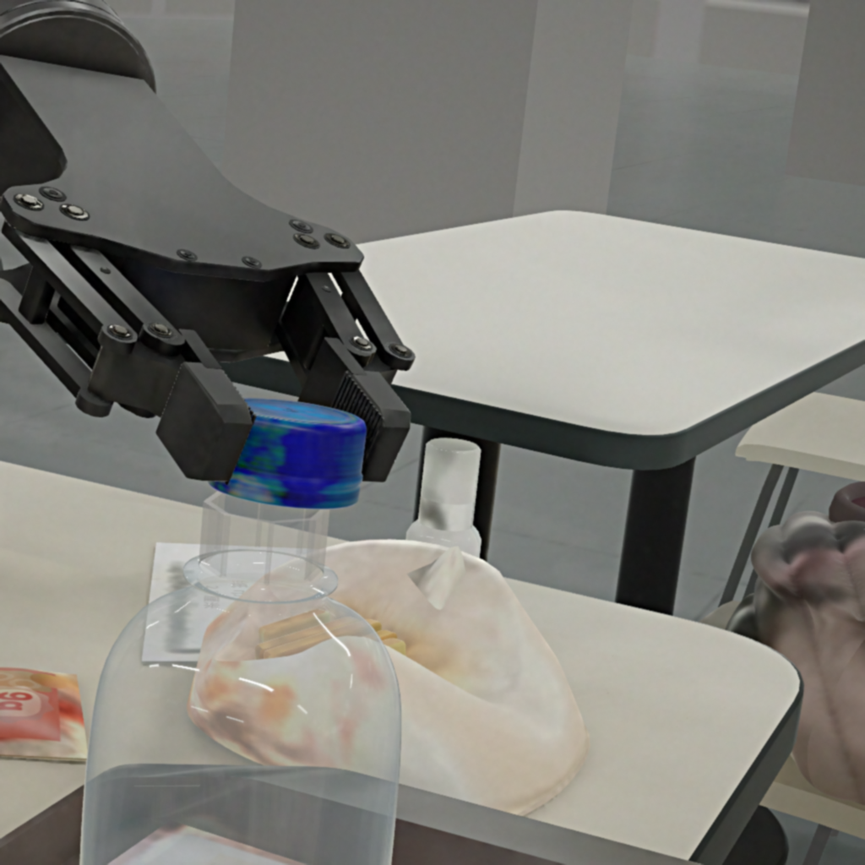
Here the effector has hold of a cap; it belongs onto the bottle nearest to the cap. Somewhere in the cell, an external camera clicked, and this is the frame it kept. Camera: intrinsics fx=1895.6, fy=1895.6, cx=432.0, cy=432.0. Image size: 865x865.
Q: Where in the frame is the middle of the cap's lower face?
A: [282, 492]
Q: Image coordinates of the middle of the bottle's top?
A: [267, 504]
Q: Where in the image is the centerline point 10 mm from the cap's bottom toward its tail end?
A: [289, 444]
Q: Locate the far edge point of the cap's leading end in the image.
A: [283, 478]
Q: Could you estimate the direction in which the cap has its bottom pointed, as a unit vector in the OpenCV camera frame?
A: [-0.14, 0.98, 0.15]
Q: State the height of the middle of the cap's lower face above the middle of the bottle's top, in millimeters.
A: 4
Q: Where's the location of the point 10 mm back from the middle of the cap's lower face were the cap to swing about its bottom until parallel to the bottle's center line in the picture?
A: [286, 445]
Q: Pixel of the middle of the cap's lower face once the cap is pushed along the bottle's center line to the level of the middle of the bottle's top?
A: [281, 509]
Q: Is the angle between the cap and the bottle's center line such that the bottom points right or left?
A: Left
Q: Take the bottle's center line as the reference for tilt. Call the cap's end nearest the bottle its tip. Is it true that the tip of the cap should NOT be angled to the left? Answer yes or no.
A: yes
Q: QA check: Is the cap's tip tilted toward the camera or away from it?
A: The tip is tilted 4.9° toward the camera.
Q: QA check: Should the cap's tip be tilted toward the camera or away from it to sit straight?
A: The tip should be tilted 4.9° away from the camera.
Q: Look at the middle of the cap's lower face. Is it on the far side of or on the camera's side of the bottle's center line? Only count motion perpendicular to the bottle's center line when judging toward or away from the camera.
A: Camera's side
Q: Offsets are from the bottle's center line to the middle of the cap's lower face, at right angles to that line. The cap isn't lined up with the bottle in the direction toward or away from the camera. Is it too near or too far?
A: Too near
